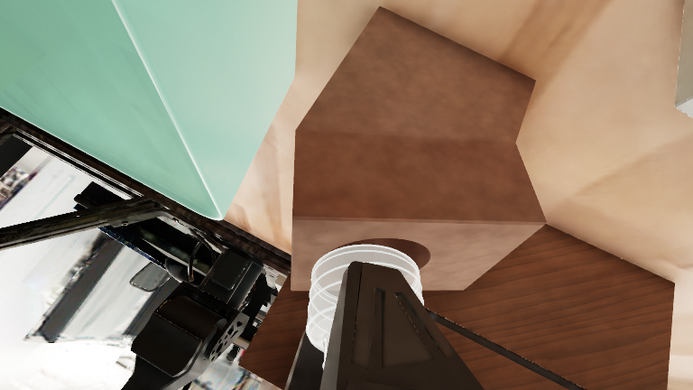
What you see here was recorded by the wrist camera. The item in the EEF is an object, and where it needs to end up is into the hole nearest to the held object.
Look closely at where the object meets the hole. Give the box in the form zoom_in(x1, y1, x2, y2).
zoom_in(240, 120, 500, 380)
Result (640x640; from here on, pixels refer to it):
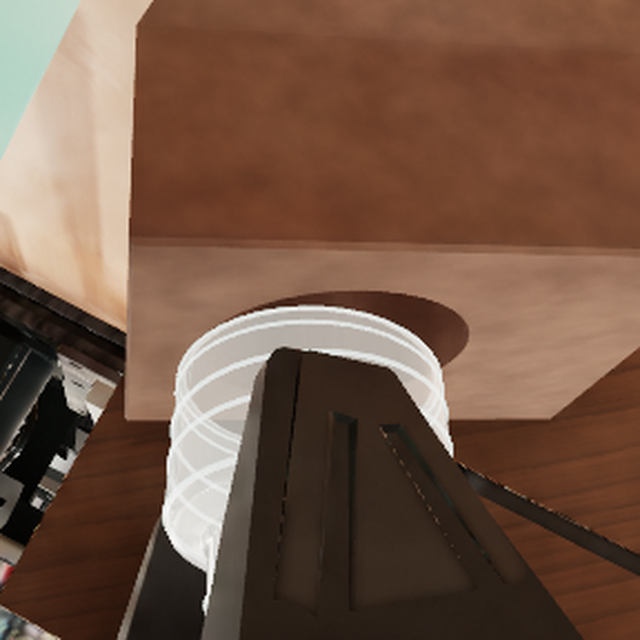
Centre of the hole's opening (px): (333, 350)
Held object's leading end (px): (308, 385)
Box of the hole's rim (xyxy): [198, 290, 469, 396]
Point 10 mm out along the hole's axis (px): (342, 442)
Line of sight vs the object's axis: 57°
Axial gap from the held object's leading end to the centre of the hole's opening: 4 mm
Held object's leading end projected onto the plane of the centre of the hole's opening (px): (305, 350)
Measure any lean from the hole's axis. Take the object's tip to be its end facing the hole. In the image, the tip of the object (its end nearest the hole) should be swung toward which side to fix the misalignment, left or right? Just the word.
left
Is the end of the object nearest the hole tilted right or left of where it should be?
right
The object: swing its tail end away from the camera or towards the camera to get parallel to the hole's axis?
Away
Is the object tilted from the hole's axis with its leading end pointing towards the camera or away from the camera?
Away
